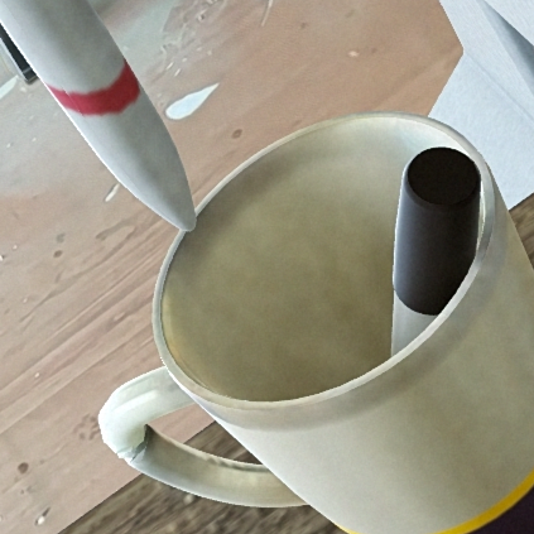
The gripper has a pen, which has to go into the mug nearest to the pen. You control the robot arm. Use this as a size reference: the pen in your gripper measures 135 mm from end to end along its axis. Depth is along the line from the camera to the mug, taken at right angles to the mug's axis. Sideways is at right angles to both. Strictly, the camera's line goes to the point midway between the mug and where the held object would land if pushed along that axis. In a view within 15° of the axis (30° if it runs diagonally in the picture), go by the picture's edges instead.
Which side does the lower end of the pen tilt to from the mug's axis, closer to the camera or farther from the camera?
Closer
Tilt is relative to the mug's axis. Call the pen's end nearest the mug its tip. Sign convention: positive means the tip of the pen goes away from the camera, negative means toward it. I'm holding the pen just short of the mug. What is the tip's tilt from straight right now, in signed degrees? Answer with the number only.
-4
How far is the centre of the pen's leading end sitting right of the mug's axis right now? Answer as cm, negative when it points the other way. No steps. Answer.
-1.98
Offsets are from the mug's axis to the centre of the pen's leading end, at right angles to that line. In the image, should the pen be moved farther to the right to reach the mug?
Yes
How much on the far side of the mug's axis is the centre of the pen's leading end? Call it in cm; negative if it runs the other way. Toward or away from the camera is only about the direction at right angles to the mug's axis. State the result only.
1.67
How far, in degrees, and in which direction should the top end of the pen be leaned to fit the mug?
3° to the left
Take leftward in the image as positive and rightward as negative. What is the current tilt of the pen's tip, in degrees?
3°
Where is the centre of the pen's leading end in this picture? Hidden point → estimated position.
(192, 229)
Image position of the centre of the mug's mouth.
(317, 253)
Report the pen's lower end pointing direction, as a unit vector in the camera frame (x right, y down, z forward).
[0.37, 0.67, 0.64]
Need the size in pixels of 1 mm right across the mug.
4.5
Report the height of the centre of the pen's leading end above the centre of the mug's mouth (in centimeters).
1.29 cm
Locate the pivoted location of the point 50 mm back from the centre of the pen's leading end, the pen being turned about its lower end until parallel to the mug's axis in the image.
(76, 78)
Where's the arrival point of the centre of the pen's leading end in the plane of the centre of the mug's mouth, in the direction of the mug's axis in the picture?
(218, 264)
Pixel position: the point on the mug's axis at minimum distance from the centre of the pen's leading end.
(293, 217)
